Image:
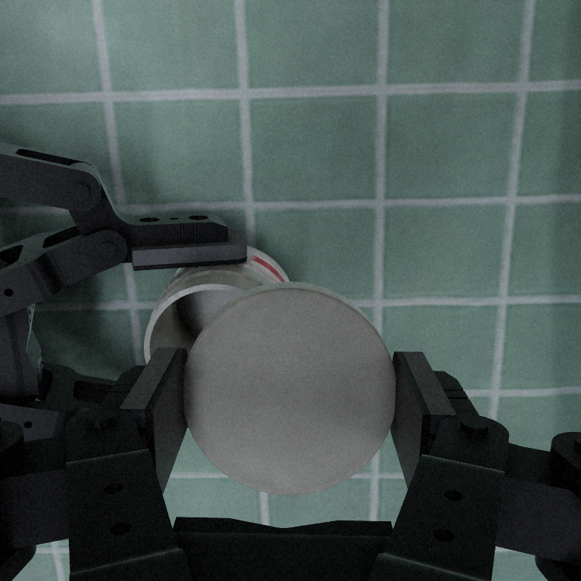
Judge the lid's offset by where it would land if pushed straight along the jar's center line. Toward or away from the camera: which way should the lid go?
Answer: Away from the camera
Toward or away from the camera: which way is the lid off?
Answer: Toward the camera
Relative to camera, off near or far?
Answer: Near
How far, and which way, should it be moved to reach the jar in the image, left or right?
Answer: 22.1 mm left
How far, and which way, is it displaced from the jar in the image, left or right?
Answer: 22.1 mm right
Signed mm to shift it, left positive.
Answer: 22.1 mm
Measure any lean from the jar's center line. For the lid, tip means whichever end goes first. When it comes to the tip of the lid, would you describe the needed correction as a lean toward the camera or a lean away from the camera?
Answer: Toward
